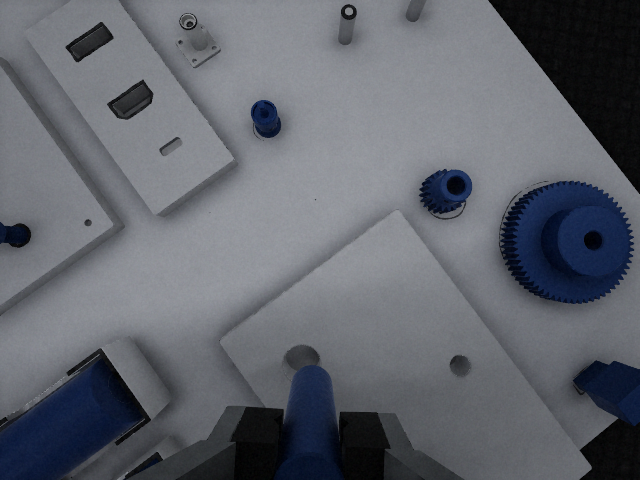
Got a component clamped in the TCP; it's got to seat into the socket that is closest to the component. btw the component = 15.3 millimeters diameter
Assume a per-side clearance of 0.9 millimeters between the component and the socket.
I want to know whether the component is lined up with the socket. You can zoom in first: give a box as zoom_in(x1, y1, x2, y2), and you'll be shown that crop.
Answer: zoom_in(210, 260, 430, 480)
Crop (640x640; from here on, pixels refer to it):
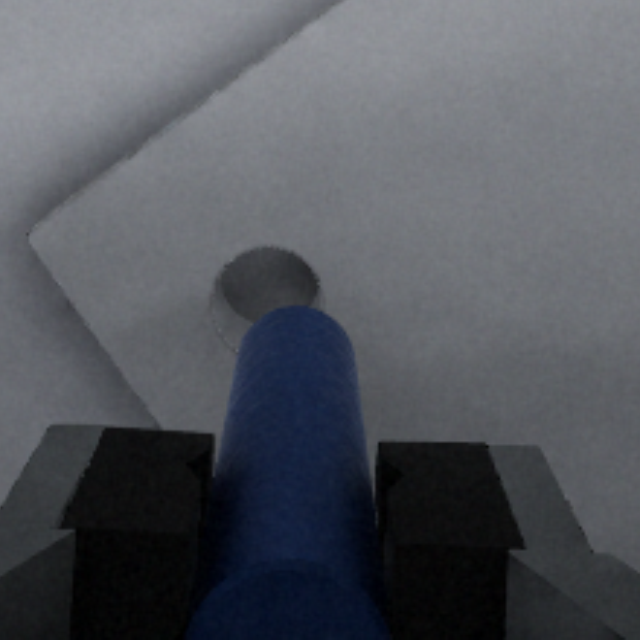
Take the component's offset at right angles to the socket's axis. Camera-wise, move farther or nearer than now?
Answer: Farther
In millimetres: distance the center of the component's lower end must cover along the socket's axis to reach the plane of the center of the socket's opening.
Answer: 24.8 mm
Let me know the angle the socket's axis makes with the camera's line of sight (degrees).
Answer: 20°
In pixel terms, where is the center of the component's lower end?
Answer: (296, 365)
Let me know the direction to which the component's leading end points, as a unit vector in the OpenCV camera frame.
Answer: [-0.01, 0.05, 1.00]
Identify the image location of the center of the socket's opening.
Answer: (267, 304)
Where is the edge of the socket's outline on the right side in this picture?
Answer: (323, 307)
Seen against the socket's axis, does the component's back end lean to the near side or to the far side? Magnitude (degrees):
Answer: 0°
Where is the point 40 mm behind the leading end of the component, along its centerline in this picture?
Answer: (289, 585)
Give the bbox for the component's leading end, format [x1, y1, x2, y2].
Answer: [236, 304, 355, 426]
